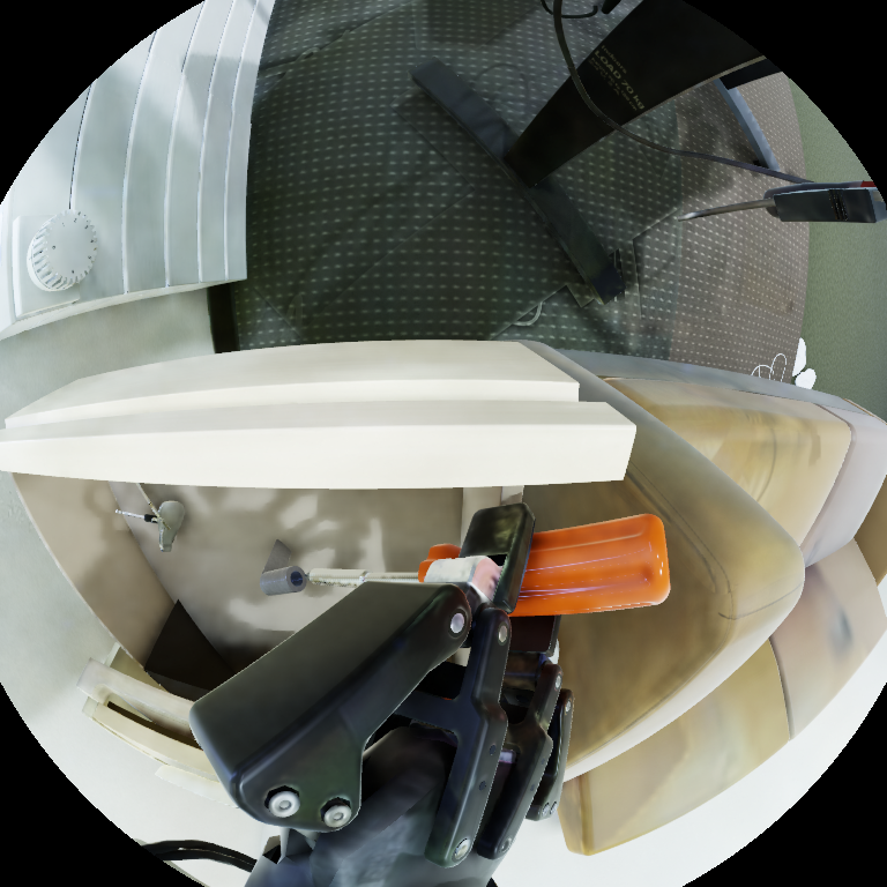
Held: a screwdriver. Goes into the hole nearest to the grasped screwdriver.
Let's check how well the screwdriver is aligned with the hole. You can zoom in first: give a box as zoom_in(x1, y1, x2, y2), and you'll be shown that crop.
zoom_in(240, 510, 360, 630)
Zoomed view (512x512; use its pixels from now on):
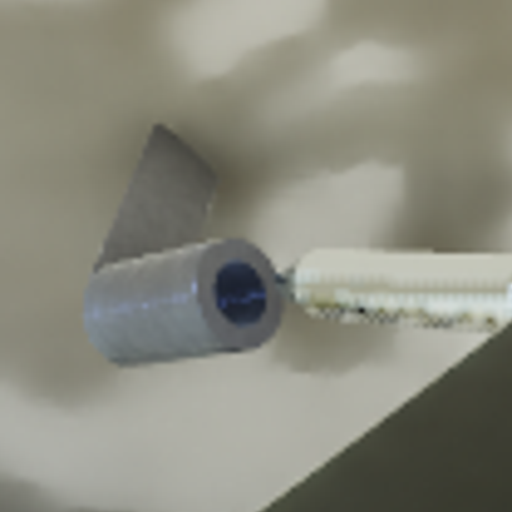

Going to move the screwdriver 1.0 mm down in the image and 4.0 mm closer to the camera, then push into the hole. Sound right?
Not yet. That move goes the wrong way. Swing the screwdriver's tail end 8° up in the image and 10° farther from the camera, pivoting on its leading end. Shift the screwdriver 1.0 mm down in the image and 4.0 mm farther from the camera. Then slide it straight in.

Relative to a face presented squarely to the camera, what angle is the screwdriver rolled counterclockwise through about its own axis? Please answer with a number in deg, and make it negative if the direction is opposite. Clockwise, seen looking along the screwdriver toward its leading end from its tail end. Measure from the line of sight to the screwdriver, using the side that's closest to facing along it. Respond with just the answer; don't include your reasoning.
32

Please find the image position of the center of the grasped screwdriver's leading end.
[274, 280]

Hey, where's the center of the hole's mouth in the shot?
[240, 293]

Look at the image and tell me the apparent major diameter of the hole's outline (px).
68

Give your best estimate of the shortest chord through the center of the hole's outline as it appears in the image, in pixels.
51

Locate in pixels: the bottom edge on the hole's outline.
[248, 326]

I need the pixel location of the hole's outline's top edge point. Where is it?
[232, 260]

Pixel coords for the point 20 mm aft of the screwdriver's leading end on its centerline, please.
[350, 285]

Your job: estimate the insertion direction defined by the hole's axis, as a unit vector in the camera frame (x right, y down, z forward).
[-0.86, 0.36, 0.37]

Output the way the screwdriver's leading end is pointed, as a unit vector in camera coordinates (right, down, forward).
[-0.80, 0.24, 0.55]

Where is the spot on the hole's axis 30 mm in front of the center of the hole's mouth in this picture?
[369, 267]

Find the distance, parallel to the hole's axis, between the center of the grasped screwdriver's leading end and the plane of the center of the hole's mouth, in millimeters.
13.9 mm

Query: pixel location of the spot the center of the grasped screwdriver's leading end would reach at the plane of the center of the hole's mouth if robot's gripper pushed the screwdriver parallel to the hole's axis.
[218, 291]

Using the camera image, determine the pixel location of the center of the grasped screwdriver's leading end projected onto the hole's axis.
[296, 282]
